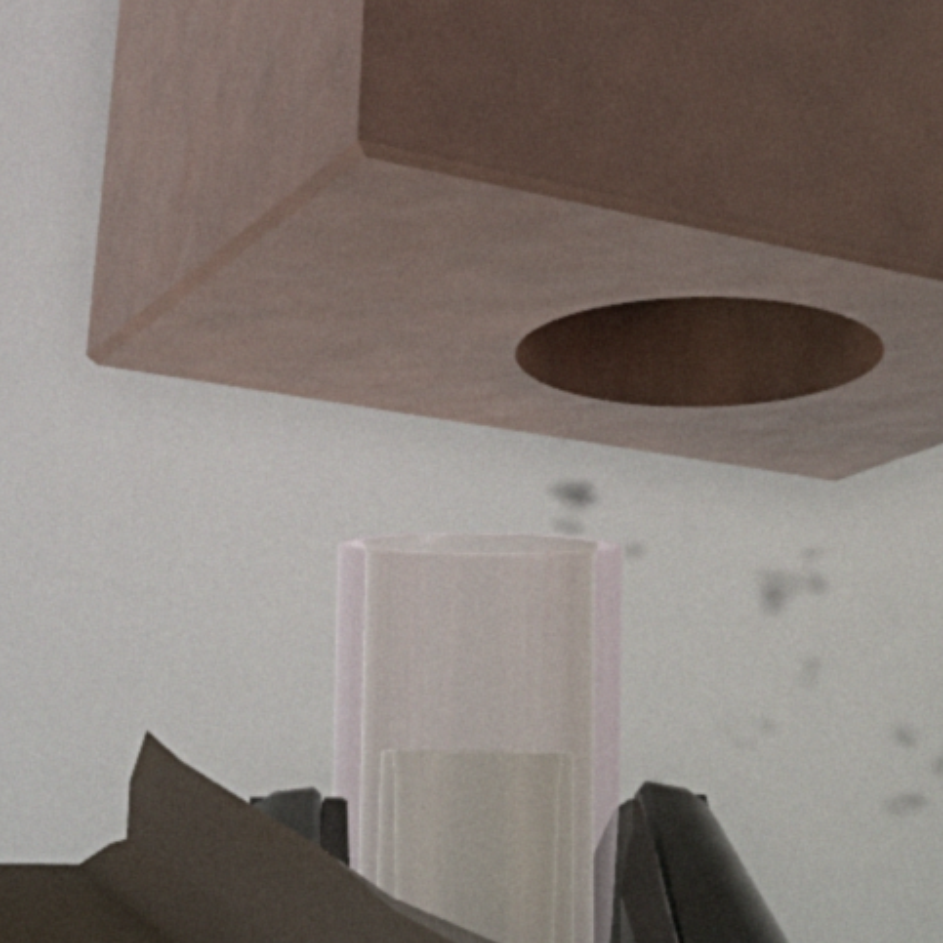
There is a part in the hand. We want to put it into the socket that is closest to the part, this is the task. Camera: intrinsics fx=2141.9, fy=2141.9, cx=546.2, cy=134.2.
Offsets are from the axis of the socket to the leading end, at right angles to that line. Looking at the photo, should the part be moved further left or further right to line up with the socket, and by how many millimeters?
Further right, 12.0 mm

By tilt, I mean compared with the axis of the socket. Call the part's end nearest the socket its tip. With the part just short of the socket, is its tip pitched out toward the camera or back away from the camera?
Out toward the camera

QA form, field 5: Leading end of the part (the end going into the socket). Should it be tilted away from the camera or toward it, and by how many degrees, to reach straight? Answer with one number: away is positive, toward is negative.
8°

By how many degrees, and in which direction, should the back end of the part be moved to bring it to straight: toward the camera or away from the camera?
8°, toward the camera

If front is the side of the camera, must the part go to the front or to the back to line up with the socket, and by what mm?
To the back, 3.1 mm.

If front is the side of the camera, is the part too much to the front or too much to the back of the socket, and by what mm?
Too much to the front, 3.1 mm.
